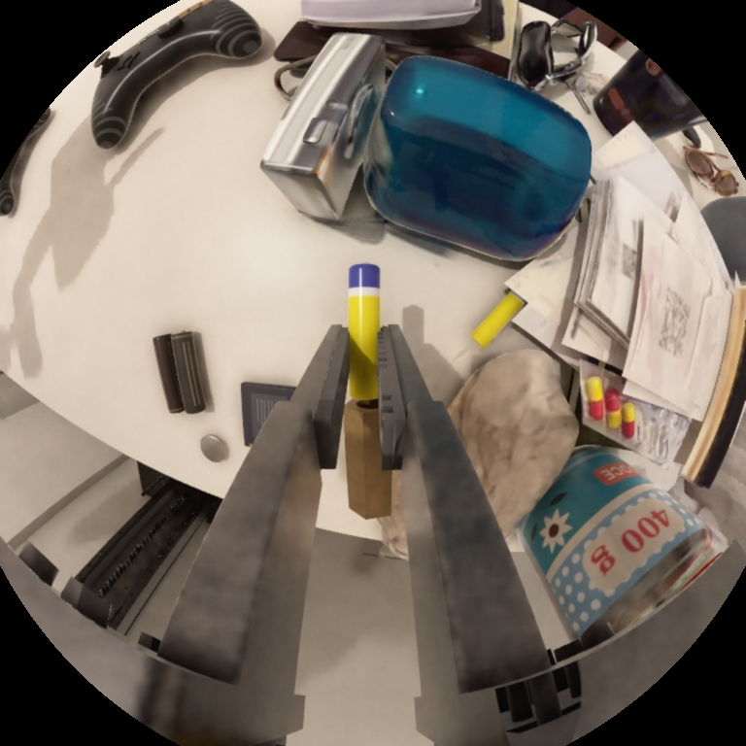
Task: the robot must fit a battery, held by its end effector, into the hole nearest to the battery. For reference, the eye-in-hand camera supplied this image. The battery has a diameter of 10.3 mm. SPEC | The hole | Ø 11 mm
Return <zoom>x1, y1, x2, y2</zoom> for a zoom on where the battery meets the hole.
<zoom>290, 290, 480, 480</zoom>
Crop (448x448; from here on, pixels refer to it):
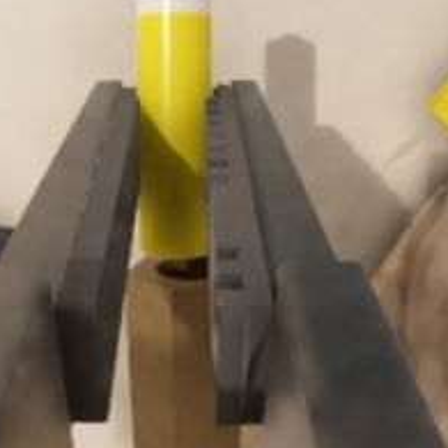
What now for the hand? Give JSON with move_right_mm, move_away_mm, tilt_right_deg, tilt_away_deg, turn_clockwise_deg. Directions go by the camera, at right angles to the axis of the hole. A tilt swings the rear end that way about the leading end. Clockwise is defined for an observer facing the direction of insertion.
{"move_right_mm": 2.4, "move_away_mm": 3.7, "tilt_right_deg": -1, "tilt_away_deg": -4, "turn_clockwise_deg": 0}
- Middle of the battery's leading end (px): [175, 253]
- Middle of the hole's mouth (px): [191, 267]
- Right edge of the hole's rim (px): [229, 266]
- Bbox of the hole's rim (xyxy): [154, 256, 229, 280]
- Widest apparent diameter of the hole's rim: 75 px
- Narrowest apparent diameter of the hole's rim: 24 px
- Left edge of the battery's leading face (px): [138, 253]
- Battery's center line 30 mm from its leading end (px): [174, 36]
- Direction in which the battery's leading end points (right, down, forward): [0.00, 0.99, 0.15]
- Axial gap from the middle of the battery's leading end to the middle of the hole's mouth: 3.4 mm
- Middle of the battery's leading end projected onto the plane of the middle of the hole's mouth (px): [175, 276]
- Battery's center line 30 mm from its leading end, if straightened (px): [171, 35]
